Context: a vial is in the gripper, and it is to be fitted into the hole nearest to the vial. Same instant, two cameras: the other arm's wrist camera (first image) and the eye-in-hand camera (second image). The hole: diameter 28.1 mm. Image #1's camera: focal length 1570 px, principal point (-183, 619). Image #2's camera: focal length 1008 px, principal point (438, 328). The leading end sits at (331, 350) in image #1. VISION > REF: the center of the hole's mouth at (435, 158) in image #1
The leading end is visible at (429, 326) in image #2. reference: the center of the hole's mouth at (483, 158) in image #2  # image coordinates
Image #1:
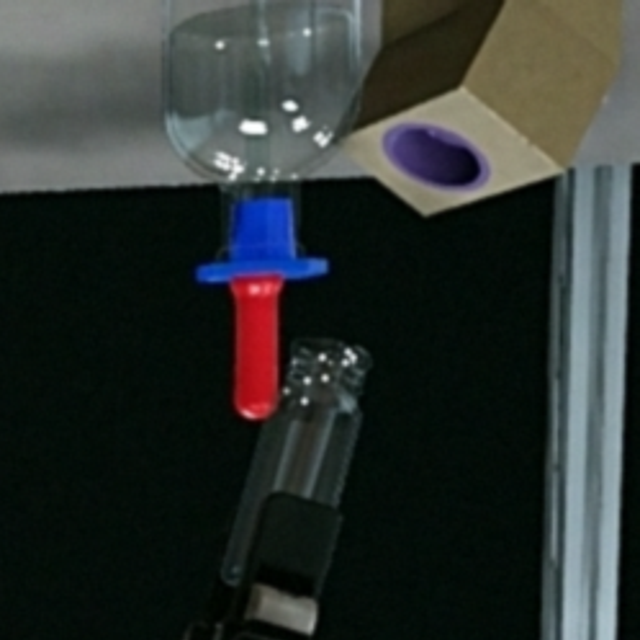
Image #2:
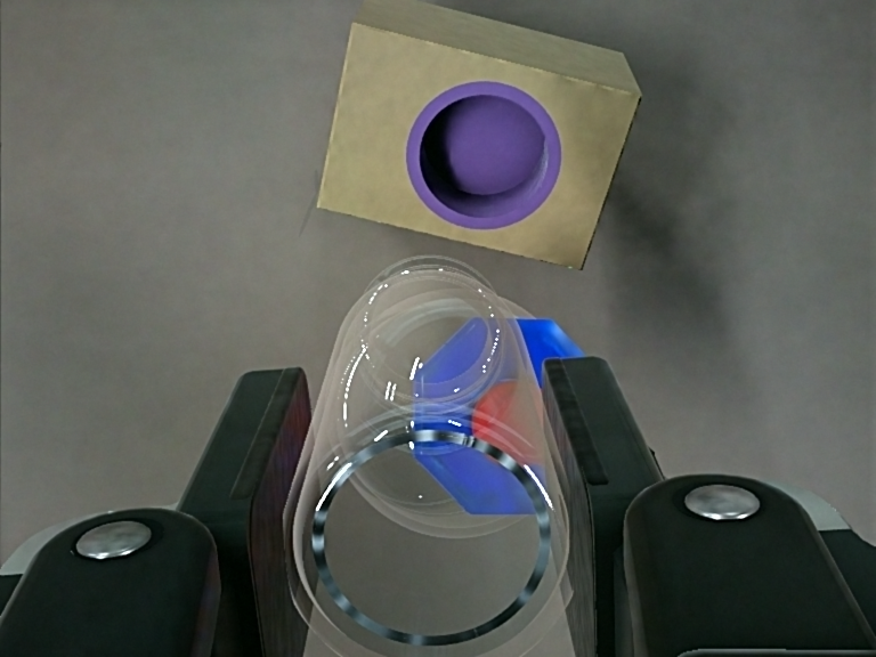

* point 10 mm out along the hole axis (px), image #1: (420, 185)
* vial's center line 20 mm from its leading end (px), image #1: (313, 414)
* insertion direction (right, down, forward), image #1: [0.49, -0.87, 0.10]
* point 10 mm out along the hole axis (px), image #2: (483, 174)
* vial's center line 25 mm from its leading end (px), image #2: (430, 378)
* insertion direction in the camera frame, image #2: [0.05, -0.49, 0.87]
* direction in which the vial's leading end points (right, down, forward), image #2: [-0.01, -0.27, 0.96]
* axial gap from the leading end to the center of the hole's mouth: 73 mm
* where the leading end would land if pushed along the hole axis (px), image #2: (447, 166)
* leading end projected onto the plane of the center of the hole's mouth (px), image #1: (441, 145)
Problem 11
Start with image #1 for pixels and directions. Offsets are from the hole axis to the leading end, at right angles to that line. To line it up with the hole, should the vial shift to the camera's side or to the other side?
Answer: the other side
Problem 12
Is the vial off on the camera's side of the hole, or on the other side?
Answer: the camera's side
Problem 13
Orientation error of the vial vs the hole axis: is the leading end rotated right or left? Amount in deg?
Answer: 12° left
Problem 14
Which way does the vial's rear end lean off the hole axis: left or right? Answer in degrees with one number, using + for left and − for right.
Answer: -12
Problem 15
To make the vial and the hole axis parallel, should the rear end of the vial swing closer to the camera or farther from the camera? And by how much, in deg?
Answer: 6° closer
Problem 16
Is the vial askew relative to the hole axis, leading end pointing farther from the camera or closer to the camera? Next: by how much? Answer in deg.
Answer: 6° closer
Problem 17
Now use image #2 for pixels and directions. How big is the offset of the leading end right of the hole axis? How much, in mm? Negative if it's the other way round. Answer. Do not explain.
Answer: -8
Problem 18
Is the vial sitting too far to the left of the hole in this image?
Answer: Yes
